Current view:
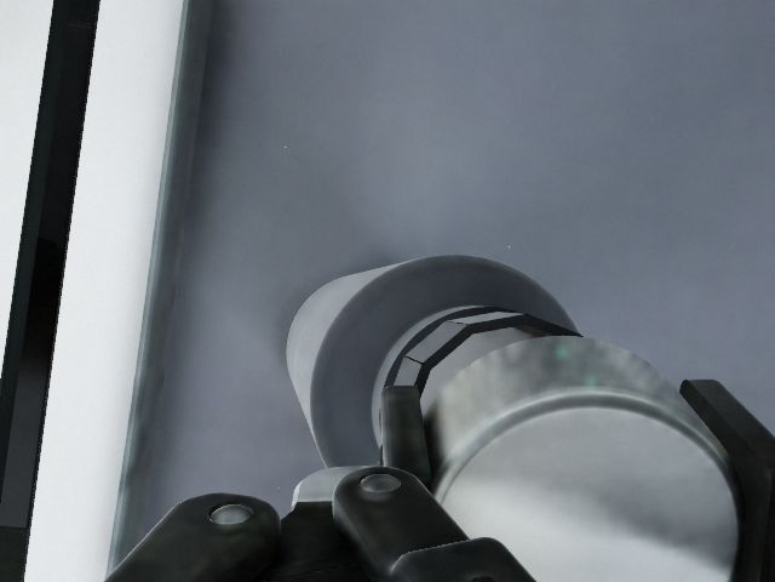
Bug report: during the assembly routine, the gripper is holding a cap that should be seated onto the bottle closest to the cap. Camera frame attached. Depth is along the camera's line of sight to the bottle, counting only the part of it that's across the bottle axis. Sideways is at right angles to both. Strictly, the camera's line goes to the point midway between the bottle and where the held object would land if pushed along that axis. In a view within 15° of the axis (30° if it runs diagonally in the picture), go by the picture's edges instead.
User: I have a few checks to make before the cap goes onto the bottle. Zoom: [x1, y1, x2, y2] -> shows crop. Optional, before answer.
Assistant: [250, 112, 720, 582]
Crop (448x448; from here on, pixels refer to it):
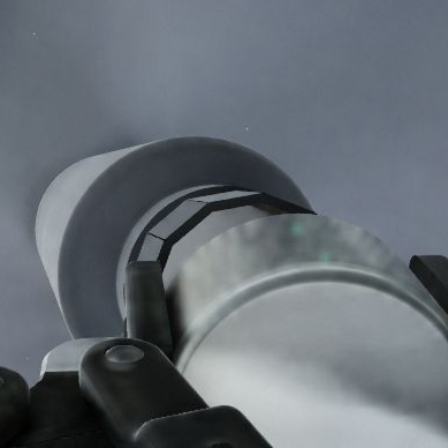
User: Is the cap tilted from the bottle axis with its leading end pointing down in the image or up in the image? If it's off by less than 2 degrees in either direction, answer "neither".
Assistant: up
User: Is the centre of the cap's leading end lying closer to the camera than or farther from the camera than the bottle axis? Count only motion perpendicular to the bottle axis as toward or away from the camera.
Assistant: farther
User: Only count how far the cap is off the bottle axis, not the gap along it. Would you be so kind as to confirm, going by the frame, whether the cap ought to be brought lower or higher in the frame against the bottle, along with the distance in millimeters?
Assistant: Higher, 3.1 mm
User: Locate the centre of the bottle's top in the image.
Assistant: [254, 303]
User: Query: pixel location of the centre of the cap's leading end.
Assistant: [290, 343]
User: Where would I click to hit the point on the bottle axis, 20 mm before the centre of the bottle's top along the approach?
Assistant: [285, 320]
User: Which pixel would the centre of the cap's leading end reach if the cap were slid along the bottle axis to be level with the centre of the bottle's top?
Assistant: [266, 329]
